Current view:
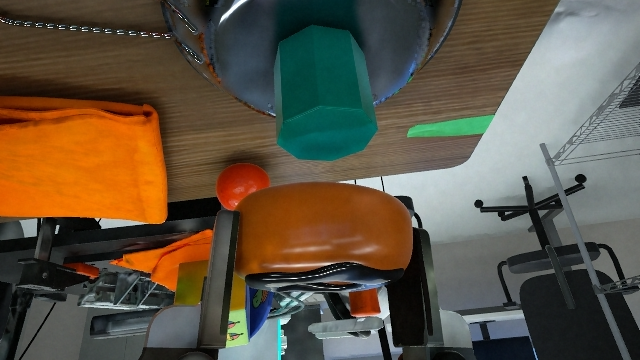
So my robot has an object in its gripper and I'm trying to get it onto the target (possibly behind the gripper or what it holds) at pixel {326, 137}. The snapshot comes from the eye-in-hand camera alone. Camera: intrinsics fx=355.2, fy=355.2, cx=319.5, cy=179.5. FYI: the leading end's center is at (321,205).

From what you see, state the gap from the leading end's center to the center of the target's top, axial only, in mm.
28.4 mm
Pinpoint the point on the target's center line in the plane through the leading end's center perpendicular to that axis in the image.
(333,205)
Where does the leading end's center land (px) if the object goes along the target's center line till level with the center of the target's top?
(315,137)
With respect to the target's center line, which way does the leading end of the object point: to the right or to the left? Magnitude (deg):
right, 6°
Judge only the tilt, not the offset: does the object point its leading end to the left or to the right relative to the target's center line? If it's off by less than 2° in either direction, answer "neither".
right
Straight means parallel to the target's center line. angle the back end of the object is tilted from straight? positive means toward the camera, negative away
-4°
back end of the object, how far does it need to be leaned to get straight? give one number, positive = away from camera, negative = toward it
-4°
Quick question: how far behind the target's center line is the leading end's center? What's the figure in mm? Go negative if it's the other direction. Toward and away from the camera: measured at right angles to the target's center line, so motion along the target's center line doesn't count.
-0.8
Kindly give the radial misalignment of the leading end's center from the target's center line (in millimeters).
4.5 mm
